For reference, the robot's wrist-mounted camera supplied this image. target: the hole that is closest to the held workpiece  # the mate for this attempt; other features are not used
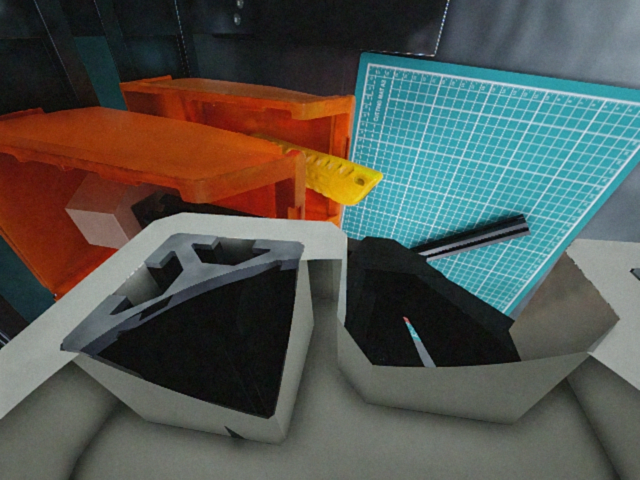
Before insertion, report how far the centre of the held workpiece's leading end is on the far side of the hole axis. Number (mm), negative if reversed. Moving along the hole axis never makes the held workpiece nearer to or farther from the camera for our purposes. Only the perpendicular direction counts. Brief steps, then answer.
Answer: Leading end at (165, 217), hole at (154, 214)
Gap along the axis ≈ 3.4 mm
Pushed straight in, it lands at (160, 216)
Its miss has a component of 5.9 px further from the camera
Scale that way ≈ 1.56 px/mm
Offset = 5.9 / 1.56 = 3.8 mm
Answer: 3.8
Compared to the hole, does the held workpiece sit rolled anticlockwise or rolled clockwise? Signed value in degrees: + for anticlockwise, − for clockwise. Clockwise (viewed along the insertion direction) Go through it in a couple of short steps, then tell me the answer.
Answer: Across its leading end, its midline runs from (153, 230) to (176, 204)
Matched to the hole, that would run from (150, 226) to (178, 208)
So it's rolled about 18° anticlockwise
Answer: 18
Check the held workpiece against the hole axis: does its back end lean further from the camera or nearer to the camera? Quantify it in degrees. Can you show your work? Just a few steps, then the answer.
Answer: If it were straight, the held workpiece would be seen about 42° from end-on
It's seen about 42° from end-on
Its back end leans 42 - 42 = 0°
Answer: 0°
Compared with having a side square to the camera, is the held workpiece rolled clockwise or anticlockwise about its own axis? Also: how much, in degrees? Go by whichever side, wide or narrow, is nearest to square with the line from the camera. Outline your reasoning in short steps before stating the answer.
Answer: Across its leading end, its midline runs from (153, 230) to (176, 204)
Square to the camera, that would run from (159, 234) to (170, 200)
So it's rolled about 28° clockwise
Answer: 28° clockwise
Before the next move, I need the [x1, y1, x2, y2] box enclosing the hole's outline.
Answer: [129, 188, 175, 240]
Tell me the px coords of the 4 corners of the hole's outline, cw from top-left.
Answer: (129, 206), (161, 188), (175, 220), (148, 240)
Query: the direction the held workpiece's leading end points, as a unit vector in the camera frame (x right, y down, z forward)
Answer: [-0.92, -0.23, 0.33]
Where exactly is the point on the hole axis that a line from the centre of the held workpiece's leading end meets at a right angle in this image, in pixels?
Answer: (159, 214)
